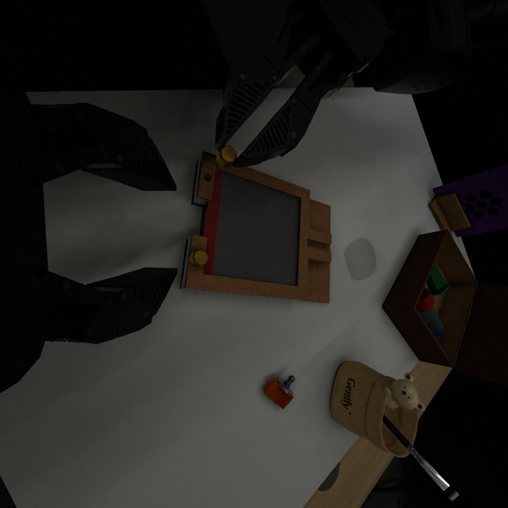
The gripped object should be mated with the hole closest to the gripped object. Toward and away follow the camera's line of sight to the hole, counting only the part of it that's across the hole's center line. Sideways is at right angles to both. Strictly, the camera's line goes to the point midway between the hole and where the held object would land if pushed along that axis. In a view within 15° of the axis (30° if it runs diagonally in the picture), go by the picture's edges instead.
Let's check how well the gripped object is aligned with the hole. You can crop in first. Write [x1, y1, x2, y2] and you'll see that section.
[160, 110, 260, 210]
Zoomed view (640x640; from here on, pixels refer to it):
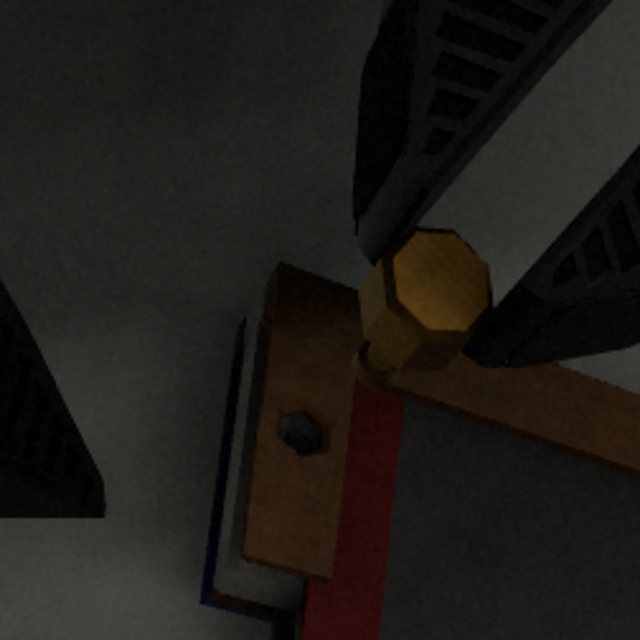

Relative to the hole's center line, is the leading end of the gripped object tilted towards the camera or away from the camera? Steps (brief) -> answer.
If it were straight, the gripped object would be seen about 34° from end-on
It's seen about 26° from end-on
Its top leans 34 - 26 = 8° towards the camera, so its leading end points away from the camera
Answer: Away

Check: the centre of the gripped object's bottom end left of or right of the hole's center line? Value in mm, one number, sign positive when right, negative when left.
2.0

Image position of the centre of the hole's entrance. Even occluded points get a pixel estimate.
[304, 429]

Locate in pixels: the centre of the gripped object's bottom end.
[363, 376]

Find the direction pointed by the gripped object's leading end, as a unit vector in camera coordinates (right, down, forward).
[-0.41, 0.03, 0.91]

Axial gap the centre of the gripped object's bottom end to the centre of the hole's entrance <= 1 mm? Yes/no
No

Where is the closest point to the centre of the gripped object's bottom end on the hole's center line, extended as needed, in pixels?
[352, 368]

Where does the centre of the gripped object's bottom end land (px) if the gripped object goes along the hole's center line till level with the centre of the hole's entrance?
[314, 436]
